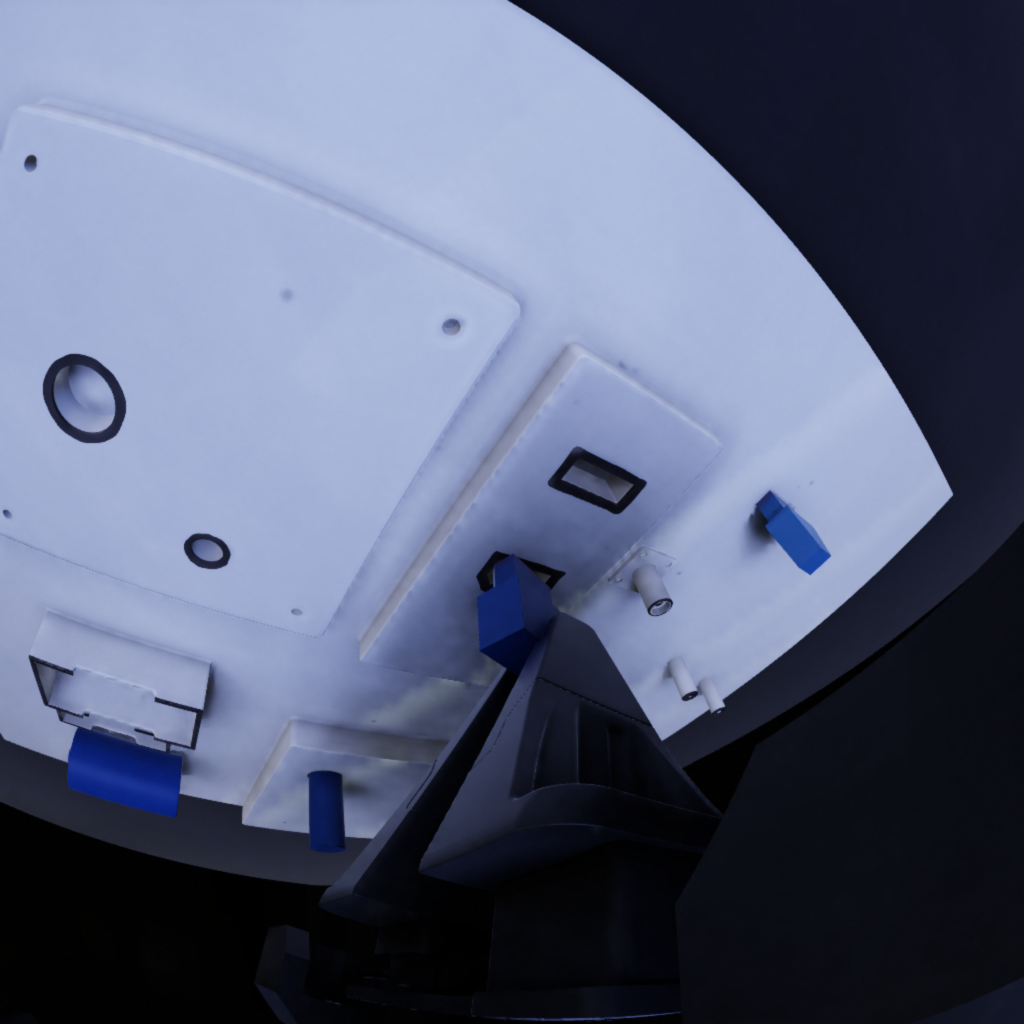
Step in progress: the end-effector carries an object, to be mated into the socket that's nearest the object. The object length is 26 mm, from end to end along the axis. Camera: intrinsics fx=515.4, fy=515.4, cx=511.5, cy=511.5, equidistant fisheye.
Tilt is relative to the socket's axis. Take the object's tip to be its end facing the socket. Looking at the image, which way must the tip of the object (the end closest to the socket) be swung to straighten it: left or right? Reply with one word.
left
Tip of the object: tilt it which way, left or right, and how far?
5.8° to the left
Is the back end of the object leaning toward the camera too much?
Yes
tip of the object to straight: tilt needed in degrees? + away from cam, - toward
-4.4°
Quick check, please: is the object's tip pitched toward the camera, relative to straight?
No
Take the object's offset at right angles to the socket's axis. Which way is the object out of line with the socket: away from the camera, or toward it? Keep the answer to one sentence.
It is out of line toward the camera.
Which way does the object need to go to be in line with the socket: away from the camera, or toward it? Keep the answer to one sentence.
It needs to go away from the camera.
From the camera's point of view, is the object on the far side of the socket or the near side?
The near side
